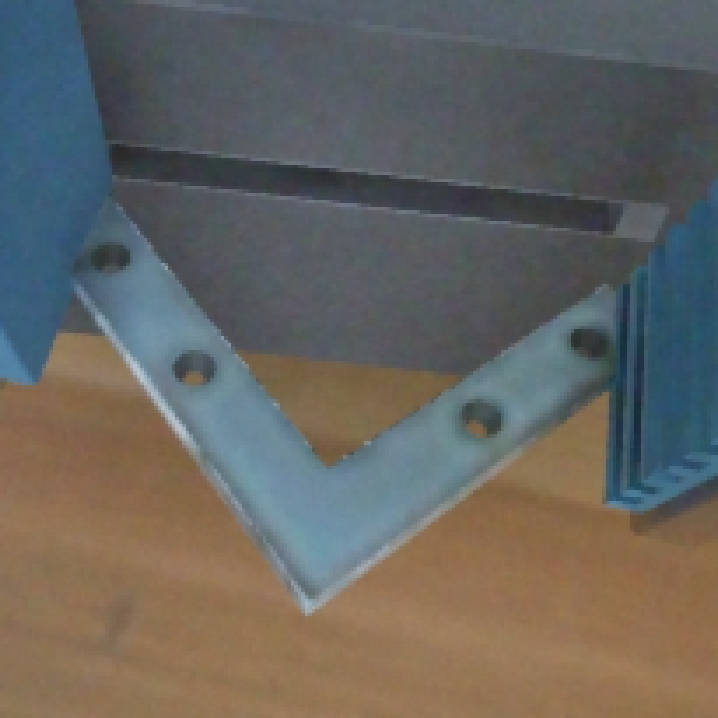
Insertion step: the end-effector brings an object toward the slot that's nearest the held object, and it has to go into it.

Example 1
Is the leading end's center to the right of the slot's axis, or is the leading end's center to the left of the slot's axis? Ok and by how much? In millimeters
left, 0.3 mm

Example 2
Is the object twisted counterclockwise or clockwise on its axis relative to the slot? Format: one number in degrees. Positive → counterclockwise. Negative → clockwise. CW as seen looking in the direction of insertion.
-2

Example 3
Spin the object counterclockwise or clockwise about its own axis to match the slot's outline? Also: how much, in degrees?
counterclockwise, 2 degrees

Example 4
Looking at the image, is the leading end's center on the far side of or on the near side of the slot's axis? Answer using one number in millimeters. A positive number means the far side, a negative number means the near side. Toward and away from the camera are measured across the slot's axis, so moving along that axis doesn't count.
0.2

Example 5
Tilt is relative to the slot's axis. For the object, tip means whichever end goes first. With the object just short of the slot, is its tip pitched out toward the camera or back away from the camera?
Out toward the camera

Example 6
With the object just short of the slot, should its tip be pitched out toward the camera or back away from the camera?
Back away from the camera

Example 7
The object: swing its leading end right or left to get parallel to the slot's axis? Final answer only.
left

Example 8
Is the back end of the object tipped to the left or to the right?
left
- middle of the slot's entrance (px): (363, 189)
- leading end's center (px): (358, 244)
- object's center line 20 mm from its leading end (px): (333, 424)
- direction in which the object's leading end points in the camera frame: [0.11, -0.71, 0.70]
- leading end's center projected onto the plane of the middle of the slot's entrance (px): (361, 190)
